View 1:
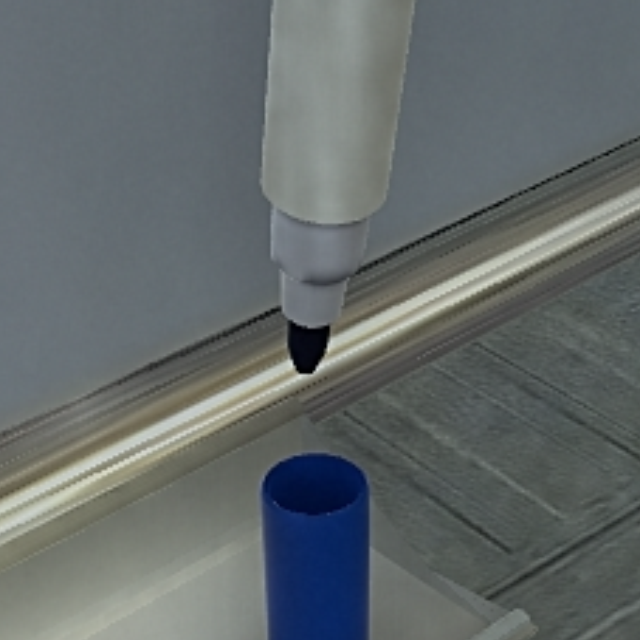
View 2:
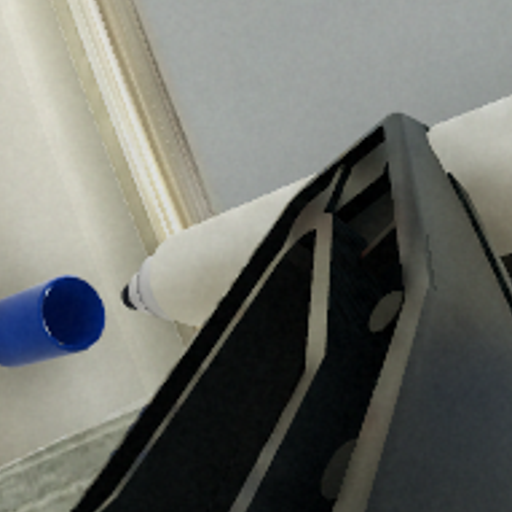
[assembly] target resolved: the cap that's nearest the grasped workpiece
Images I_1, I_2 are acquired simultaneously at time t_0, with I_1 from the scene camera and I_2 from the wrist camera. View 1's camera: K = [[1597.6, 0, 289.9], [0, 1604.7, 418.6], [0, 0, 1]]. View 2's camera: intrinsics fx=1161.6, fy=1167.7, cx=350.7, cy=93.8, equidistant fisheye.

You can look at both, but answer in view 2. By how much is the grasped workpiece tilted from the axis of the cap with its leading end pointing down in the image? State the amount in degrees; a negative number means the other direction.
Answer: 0
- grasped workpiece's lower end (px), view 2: [126, 298]
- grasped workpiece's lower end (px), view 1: [304, 371]

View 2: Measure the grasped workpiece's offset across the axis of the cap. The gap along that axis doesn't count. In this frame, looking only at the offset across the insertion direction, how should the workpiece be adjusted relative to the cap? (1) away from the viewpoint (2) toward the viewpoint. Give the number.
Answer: 2
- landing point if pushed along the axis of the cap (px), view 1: [305, 473]
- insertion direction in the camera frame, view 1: [0.01, 0.82, 0.58]
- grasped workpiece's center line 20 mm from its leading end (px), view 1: [323, 191]
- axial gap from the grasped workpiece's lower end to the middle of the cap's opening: 11.9 mm
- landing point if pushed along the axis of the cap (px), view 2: [84, 311]

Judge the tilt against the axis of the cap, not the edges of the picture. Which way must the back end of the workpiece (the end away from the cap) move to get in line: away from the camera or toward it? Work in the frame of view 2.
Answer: Away from the camera
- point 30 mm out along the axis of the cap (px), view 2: [188, 275]
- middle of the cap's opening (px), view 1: [314, 484]
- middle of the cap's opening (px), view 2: [72, 313]

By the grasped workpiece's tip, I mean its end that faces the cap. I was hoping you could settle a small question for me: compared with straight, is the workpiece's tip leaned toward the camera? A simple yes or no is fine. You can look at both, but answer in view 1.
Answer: No

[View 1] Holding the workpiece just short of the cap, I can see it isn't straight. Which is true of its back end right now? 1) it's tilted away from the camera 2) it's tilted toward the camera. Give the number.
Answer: 2

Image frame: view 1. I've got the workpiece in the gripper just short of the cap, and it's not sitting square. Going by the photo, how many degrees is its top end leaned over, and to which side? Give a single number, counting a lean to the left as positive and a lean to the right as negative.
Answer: -5°

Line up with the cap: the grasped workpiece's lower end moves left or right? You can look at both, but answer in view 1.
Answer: right
